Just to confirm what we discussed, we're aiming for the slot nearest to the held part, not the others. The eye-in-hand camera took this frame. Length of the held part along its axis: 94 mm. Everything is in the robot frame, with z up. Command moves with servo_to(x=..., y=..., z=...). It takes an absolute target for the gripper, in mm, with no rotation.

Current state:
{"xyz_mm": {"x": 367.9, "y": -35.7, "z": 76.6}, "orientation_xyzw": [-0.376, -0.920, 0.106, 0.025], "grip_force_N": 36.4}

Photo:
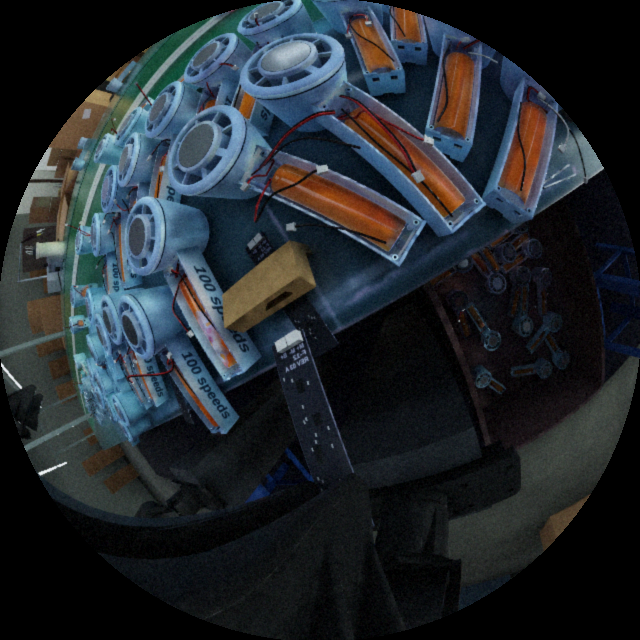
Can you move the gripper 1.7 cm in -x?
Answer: servo_to(x=350.9, y=-35.7, z=76.6)
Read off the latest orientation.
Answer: [-0.376, -0.920, 0.106, 0.025]
